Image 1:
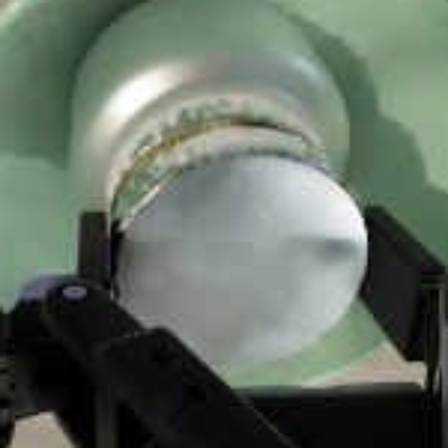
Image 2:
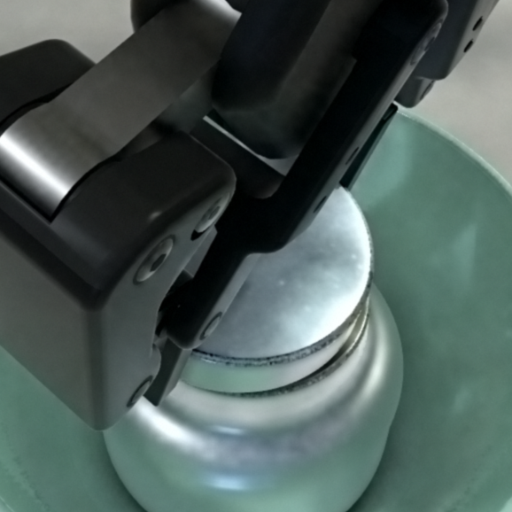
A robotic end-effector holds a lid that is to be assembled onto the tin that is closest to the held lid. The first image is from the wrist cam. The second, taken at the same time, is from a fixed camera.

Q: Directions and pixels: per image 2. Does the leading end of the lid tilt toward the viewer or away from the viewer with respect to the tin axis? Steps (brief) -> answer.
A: If it were straight, the lid would be seen about 37° from end-on
It's seen about 33° from end-on
Its rear end leans 37 - 33 = 4° toward the viewer, so its leading end points away from the viewer
So: Away

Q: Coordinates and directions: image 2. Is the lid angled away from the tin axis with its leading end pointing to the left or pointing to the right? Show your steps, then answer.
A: Leading end at (229, 266)
10 mm back along its center line: (235, 243)
If it were straight, that would be at (230, 240)
The difference has a component of 5.6 px to the right
At about 4.39 px/mm, that's 5.6 / 4.39 = 1.3 mm
Its rear end leans asin(1.3 / 10) = 7° that way, so its leading end points to the left
So: Left

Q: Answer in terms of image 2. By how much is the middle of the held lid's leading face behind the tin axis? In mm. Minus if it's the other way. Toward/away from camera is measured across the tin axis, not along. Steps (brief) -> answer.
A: Image 2: leading end at (229, 266), tin at (248, 286)
Image 1: leading end at (232, 241), tin at (224, 214)
Let g be the gap along the axis, d the offset away from image 2's camera, and s the offset to the right in image 2
s ≈ -4.7 mm
In image 2 it looks 4.4 mm out along the axis: 0.59 g + 0.81 d + 0.02 s = 4.4
In image 1 it looks 0.0 mm across the axis (right is positive): -0.95 d - 0.3 s = 0.0
Solving: g = 5.6 mm, d = 1.5 mm
So: 1.5

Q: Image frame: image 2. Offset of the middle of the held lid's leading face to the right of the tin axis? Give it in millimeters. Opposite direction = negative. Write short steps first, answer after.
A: Leading end at (229, 266), tin at (248, 286)
Gap along the axis ≈ 5.5 mm
Pushed straight on, it lands at (229, 280)
Its miss has a component of 19.3 px to the left
Scale that way ≈ 4.15 px/mm
Offset = 19.3 / 4.15 = 4.7 mm
So: -4.7

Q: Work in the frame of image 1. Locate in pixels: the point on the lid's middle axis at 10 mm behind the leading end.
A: (239, 262)

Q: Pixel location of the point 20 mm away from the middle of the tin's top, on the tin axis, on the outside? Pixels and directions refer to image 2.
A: (250, 233)

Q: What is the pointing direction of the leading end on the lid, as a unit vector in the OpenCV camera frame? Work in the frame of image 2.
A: [-0.12, 0.62, 0.77]

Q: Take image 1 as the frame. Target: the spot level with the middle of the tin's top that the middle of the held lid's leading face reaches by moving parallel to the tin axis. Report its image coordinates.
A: (228, 228)
